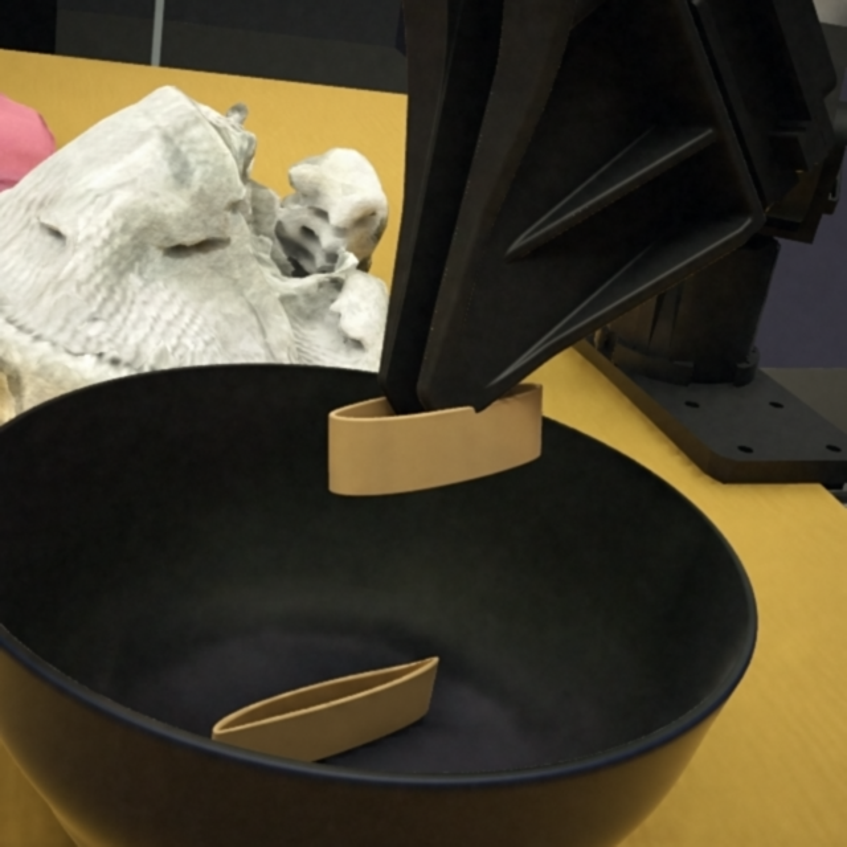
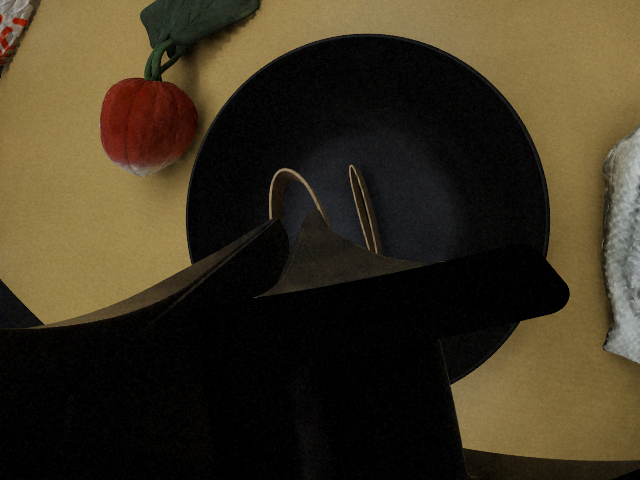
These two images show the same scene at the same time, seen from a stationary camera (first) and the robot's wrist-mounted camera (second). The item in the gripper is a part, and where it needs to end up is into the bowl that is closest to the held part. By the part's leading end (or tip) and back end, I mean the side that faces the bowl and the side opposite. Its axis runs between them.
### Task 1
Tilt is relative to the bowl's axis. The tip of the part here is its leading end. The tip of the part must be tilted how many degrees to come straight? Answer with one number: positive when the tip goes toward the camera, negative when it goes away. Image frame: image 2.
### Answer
+12°
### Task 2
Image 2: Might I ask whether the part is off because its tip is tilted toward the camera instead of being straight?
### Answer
No
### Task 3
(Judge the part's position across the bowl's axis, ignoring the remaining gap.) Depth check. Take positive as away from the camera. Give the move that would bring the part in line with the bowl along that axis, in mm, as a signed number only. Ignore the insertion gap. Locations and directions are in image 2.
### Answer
-9
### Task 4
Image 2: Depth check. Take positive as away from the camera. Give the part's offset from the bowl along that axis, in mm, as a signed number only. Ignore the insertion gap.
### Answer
+9
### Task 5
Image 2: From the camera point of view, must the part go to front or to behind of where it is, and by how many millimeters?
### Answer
To front, 9 mm
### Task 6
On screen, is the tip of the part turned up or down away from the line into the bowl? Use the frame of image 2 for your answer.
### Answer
down
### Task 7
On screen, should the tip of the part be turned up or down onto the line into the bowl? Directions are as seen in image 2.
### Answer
up
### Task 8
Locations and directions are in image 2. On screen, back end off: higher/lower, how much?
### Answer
Higher, 3°
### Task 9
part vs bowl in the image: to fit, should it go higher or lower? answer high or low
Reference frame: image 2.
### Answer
high
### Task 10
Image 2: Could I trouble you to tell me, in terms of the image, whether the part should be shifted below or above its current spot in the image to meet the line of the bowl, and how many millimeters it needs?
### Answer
Above, 11 mm
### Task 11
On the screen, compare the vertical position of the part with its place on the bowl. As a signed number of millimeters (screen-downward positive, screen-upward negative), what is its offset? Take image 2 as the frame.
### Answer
+11 mm
